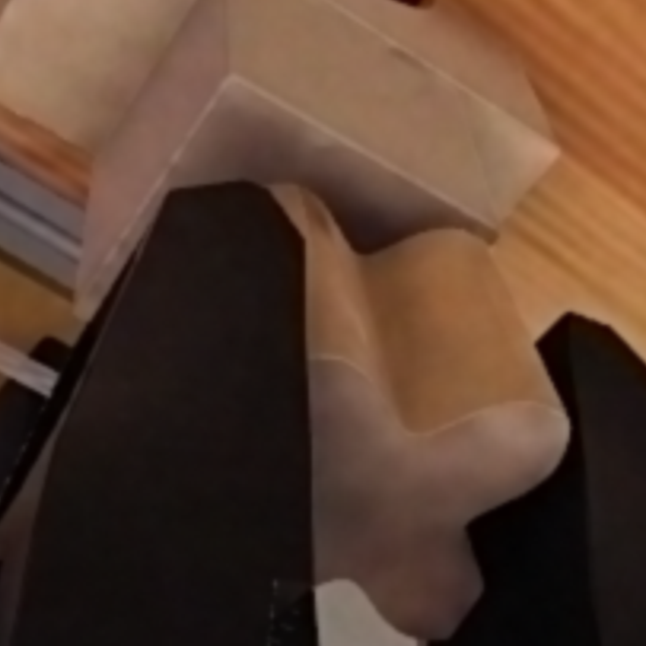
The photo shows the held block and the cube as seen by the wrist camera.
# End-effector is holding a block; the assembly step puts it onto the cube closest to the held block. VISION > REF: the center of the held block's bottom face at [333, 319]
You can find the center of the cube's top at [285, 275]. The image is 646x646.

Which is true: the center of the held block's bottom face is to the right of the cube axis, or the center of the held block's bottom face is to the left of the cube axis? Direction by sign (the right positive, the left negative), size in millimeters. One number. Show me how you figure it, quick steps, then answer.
Leading end at [333, 319], cube at [285, 275]
Gap along the axis ≈ 3.8 mm
Pushed straight on, it lands at [330, 296]
Its miss has a component of 41.6 px to the right
Scale that way ≈ 10.58 px/mm
Offset = 41.6 / 10.58 = 3.9 mm
Answer: 3.9
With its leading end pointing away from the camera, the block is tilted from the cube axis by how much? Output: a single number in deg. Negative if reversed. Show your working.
If it were straight, the block would be seen about 35° from end-on
It's seen about 32° from end-on
Its rear end leans 35 - 32 = 3° nearer to the camera, so its leading end points further from the camera
Answer: 3
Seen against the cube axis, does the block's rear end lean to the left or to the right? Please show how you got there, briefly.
Leading end at [333, 319]
20 mm back along its center line: [364, 448]
If it were straight, that would be at [352, 460]
The difference has a component of 13.1 px to the right
At about 12.34 px/mm, that's 13.1 / 12.34 = 1.1 mm
Its rear end leans asin(1.1 / 20) = 3° that way, so its leading end points to the left
Answer: Right
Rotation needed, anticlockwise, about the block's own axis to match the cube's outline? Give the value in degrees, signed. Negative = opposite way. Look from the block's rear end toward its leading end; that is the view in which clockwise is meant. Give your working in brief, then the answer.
Across its leading end, its midline runs from [209, 289] to [450, 347]
Matched to the cube, that would run from [223, 263] to [435, 371]
So it's rolled about 14° anticlockwise
Answer: -14
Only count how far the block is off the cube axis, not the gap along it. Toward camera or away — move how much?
3.0 mm toward the camera.
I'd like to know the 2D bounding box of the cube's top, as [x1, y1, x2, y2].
[64, 71, 508, 442]
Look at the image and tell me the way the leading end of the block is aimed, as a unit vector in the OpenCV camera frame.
[-0.14, -0.55, 0.82]
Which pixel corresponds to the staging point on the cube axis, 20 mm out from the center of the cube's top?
[298, 409]
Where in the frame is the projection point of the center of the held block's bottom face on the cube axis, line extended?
[287, 298]
